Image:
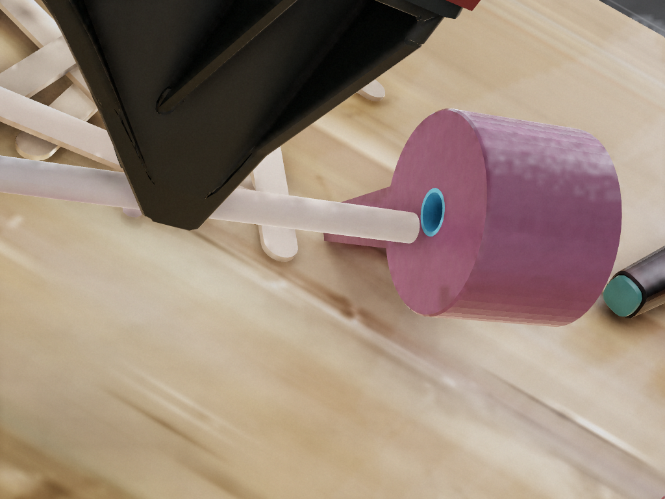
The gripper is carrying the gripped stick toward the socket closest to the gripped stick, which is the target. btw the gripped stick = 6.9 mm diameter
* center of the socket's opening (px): (432, 212)
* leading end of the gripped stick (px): (412, 228)
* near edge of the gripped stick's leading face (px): (420, 229)
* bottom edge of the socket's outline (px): (430, 232)
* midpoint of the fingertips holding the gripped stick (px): (131, 196)
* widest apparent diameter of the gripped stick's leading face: 31 px
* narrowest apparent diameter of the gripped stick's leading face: 15 px
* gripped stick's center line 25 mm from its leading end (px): (312, 215)
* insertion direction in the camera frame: [0.91, 0.09, 0.41]
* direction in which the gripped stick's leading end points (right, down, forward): [0.89, 0.11, 0.44]
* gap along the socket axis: 3 mm
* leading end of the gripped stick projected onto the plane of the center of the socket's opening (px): (423, 229)

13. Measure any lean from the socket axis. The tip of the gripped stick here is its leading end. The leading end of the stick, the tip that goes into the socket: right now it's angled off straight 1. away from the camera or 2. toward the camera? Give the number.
1

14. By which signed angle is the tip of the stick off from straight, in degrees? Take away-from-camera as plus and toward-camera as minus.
+2°

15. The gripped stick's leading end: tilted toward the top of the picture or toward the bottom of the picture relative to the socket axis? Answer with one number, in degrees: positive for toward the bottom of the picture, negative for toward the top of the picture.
+1

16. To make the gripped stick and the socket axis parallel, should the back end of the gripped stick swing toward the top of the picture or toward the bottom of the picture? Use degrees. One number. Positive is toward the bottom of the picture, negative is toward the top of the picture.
+1

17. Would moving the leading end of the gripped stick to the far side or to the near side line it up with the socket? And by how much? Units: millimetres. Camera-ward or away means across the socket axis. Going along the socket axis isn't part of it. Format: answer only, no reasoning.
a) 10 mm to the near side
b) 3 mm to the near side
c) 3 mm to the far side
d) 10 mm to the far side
b
